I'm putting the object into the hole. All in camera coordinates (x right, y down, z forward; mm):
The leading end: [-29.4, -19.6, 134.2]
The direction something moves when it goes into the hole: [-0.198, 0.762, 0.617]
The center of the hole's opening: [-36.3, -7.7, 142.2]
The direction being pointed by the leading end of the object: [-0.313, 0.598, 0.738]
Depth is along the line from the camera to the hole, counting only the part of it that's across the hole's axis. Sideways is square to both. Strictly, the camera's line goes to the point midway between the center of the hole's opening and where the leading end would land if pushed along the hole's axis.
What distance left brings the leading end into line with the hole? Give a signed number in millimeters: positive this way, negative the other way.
+4.1
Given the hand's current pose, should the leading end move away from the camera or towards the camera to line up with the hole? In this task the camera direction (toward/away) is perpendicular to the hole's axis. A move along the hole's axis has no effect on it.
Towards
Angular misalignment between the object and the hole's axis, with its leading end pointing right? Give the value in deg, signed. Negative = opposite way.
-5
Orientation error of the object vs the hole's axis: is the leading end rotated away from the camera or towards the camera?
Away
